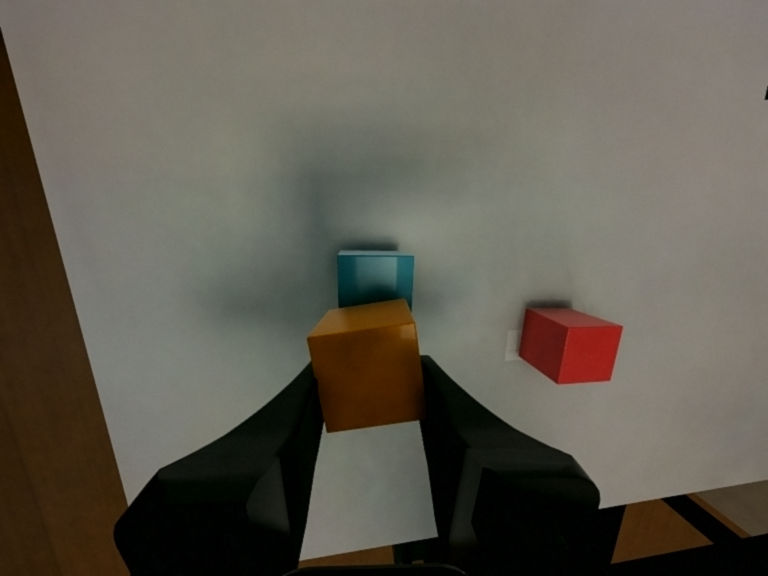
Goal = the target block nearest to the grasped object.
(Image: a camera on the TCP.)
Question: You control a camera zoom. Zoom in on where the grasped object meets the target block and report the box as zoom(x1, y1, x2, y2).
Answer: zoom(190, 180, 490, 480)
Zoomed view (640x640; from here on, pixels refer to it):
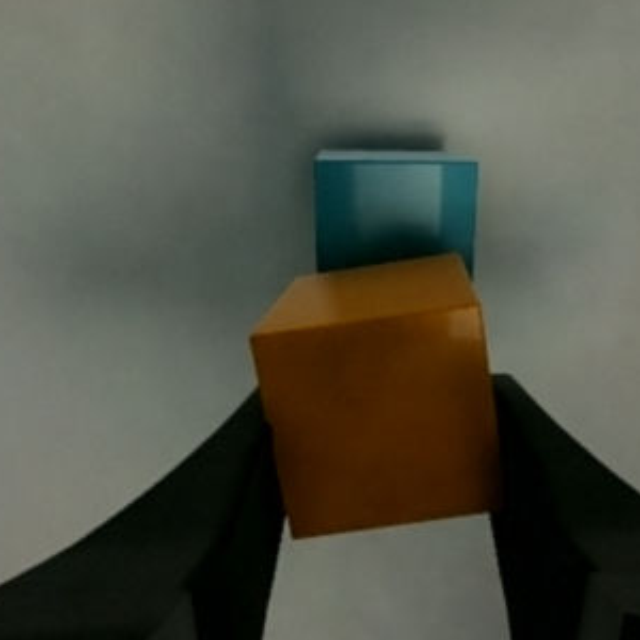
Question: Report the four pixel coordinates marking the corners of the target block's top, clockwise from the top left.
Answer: (312, 159), (480, 160), (473, 315), (315, 320)
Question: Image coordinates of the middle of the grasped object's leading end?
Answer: (389, 341)
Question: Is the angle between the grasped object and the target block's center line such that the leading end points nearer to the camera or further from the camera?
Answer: further
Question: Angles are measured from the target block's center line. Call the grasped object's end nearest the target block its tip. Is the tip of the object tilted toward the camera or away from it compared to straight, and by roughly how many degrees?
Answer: Away from the camera, 4°
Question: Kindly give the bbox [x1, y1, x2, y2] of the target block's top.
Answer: [312, 159, 480, 320]
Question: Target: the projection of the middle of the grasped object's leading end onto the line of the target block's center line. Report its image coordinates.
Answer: (399, 246)
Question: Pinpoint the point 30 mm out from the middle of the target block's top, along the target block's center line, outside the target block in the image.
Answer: (413, 276)
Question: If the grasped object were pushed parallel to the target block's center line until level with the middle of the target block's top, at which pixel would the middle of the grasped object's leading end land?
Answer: (387, 332)
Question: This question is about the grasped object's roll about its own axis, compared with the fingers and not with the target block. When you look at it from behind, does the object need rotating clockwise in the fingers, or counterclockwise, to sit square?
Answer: clockwise
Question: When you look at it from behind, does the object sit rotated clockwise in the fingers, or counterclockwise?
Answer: counterclockwise
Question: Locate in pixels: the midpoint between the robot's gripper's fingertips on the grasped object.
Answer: (391, 401)
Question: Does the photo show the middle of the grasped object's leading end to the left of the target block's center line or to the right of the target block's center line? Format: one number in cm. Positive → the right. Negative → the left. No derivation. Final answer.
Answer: -0.94
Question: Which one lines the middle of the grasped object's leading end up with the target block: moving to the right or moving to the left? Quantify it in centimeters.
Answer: 0.94 cm right
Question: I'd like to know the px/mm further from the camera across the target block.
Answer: 3.9
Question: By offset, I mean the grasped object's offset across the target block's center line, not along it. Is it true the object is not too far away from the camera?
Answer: No
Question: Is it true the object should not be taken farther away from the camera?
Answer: Yes
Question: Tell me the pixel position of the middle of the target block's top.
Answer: (397, 241)
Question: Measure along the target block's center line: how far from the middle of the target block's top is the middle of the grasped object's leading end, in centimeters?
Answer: Unclear from nearly end-on: probably 0.30 to 1.80 cm. A look from the side would settle it.
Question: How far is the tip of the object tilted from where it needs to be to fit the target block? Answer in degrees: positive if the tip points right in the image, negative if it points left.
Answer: +7°
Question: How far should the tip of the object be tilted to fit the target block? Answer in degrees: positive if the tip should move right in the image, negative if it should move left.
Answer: -7°
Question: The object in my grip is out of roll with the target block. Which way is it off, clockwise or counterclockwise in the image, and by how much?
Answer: Counterclockwise, by 9°.
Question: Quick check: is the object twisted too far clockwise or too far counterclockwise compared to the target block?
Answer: counterclockwise
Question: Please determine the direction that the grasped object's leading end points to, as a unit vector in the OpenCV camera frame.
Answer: [-0.01, -0.17, 0.98]
